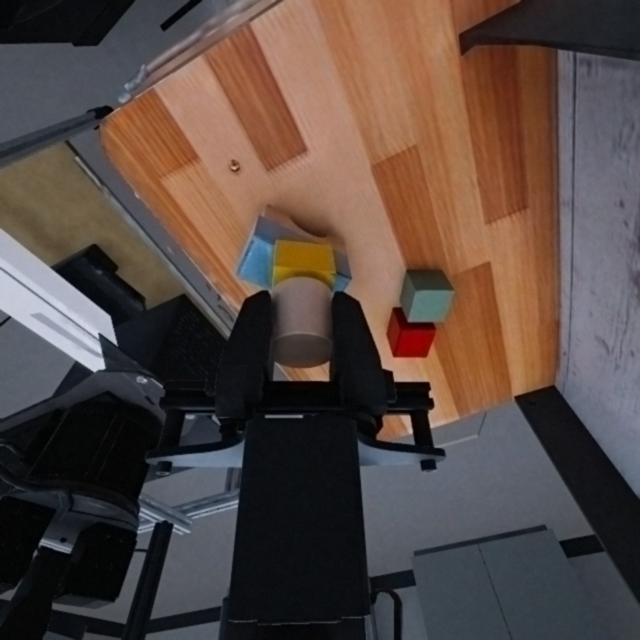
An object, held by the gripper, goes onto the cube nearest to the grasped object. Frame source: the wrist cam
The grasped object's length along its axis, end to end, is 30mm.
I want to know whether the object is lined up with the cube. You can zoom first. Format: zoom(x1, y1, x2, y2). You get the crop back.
zoom(230, 240, 380, 390)
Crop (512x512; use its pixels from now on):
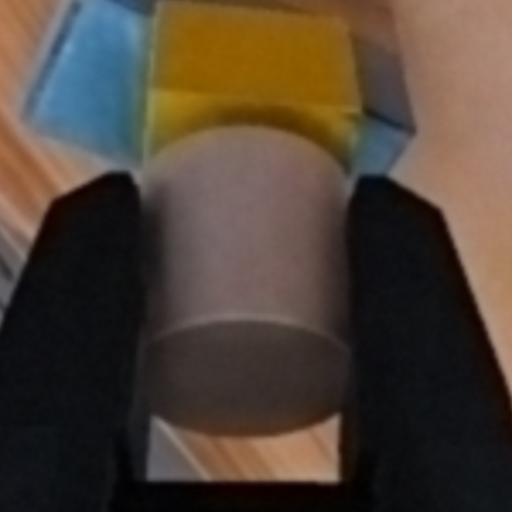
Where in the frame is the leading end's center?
[243, 193]
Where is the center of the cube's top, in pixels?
[245, 189]
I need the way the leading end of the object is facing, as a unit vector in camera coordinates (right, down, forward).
[-0.02, -0.81, 0.59]
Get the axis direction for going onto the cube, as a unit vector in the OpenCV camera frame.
[-0.05, -0.64, 0.77]
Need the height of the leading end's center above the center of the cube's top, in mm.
5.4
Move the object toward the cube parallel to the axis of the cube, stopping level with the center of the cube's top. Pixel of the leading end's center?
[243, 171]
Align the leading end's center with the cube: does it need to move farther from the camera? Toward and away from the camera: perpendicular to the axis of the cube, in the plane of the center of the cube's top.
yes
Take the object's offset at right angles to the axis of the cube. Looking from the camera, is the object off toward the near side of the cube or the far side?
Near side
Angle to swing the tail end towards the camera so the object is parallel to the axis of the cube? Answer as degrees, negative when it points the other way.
14
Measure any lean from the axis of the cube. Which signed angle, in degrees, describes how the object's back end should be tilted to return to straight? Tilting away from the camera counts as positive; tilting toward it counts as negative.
-14°
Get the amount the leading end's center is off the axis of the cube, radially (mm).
3.2
